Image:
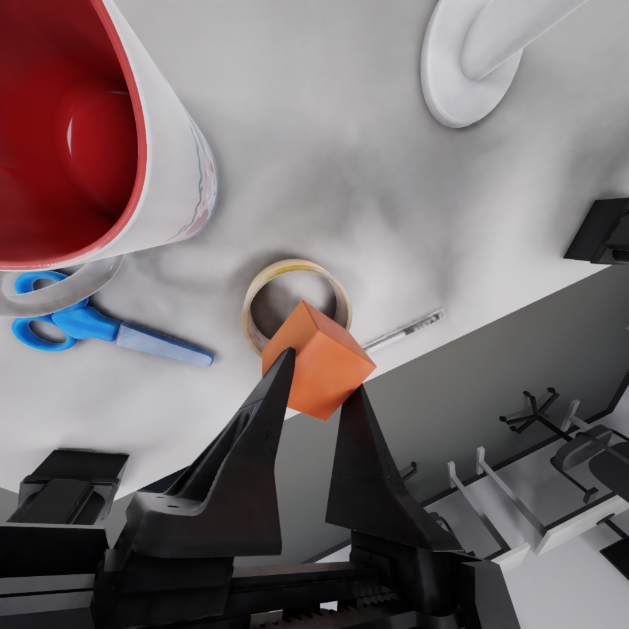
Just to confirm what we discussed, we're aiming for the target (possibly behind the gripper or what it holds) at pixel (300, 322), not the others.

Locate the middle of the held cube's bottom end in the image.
(306, 340)

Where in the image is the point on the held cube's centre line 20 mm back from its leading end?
(312, 354)

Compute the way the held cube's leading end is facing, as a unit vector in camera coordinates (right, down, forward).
[-0.24, -0.40, 0.88]

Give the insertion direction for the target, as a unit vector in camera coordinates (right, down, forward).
[-0.22, -0.41, 0.89]

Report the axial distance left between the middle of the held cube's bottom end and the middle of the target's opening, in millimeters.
3.1

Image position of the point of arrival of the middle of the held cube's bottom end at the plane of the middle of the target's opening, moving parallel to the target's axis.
(305, 338)

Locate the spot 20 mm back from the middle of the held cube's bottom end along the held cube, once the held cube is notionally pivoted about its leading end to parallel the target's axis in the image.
(311, 355)

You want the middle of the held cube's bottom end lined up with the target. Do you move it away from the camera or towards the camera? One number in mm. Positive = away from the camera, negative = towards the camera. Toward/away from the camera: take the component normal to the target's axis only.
-16.1

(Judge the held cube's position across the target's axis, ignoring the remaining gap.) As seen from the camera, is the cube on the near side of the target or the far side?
far

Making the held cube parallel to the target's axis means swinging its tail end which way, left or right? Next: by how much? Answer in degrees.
1° left
